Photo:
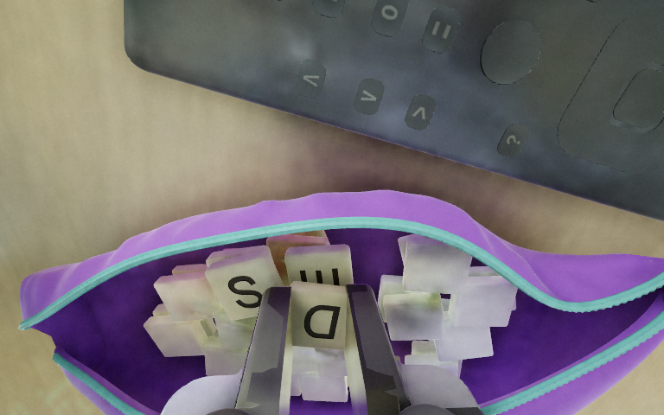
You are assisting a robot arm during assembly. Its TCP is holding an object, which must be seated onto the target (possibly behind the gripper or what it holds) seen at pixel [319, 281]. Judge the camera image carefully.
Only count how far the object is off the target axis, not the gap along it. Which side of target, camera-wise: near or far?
Far.
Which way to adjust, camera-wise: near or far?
Near.
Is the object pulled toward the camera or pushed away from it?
pushed
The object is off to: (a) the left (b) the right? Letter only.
b
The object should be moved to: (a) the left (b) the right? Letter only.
a
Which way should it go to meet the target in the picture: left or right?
Left
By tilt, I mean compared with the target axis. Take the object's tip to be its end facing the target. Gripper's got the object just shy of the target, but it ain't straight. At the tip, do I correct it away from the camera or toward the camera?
Toward
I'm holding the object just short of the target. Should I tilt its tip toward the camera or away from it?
Toward the camera.
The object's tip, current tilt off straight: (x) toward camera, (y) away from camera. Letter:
y
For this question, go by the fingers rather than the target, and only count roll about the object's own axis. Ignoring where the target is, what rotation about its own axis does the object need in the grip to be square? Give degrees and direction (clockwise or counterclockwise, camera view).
8° counterclockwise
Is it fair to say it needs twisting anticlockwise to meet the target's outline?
Yes
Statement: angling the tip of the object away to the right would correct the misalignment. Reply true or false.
true
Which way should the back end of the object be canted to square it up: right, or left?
It should be canted left.
